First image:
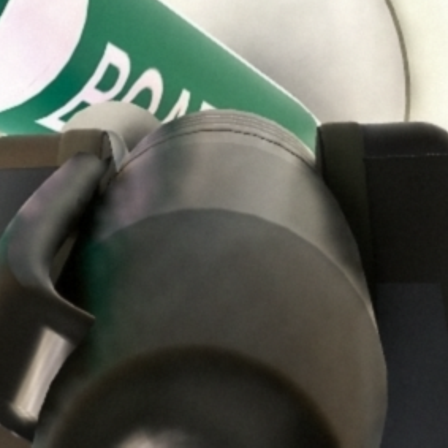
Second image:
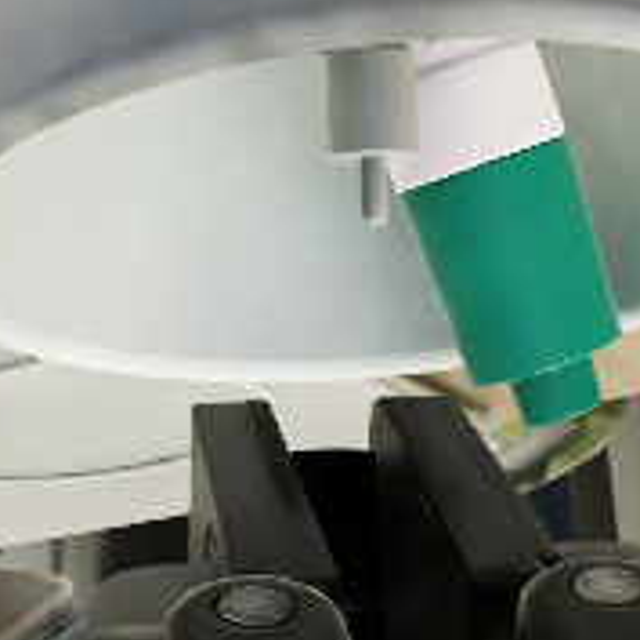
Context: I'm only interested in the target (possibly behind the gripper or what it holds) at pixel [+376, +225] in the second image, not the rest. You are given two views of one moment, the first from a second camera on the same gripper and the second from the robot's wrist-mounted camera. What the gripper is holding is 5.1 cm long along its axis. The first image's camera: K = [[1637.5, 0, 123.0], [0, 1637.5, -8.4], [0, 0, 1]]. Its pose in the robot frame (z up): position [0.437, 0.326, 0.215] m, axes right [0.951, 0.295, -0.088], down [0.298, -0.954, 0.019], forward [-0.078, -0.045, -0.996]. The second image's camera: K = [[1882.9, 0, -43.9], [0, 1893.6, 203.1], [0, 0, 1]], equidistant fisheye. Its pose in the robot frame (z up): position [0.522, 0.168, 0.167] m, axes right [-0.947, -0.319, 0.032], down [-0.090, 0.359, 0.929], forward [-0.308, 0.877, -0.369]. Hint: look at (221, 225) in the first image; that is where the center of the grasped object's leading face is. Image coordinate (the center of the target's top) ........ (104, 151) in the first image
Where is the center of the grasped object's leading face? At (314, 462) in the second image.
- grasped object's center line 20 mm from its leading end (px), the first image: (214, 288)
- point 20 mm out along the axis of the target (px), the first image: (68, 193)
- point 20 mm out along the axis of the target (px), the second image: (398, 430)
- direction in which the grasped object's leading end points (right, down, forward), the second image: [-0.02, -0.94, 0.34]
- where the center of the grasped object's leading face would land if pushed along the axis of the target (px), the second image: (291, 222)
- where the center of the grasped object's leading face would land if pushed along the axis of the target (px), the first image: (231, 169)
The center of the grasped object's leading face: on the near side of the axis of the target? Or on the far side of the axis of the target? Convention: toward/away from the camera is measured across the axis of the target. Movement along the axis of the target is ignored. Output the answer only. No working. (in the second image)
near side
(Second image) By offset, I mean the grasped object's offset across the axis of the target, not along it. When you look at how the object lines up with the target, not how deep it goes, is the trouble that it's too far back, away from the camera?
No
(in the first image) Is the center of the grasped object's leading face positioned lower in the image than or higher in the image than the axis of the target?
lower
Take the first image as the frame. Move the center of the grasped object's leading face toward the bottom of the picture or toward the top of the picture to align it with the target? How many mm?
1.2 mm up
